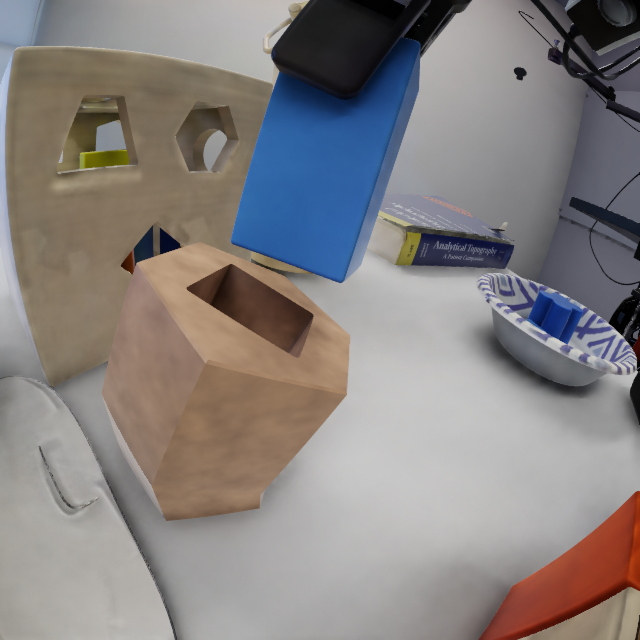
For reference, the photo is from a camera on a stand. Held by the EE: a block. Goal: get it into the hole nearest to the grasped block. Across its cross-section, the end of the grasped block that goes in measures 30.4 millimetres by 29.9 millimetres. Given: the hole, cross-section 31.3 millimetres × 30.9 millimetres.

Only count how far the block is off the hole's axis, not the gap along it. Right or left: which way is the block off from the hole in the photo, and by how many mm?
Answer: Right, 3.6 mm
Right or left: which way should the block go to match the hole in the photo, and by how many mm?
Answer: Left, 3.6 mm
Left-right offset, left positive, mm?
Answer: -3.6 mm
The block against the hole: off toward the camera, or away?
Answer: away
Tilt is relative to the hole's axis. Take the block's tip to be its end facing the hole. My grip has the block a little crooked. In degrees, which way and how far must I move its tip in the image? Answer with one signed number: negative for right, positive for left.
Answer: 14°
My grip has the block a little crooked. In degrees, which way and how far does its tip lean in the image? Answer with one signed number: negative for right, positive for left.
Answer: -14°
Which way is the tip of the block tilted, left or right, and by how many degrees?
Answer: Right, 14 degrees
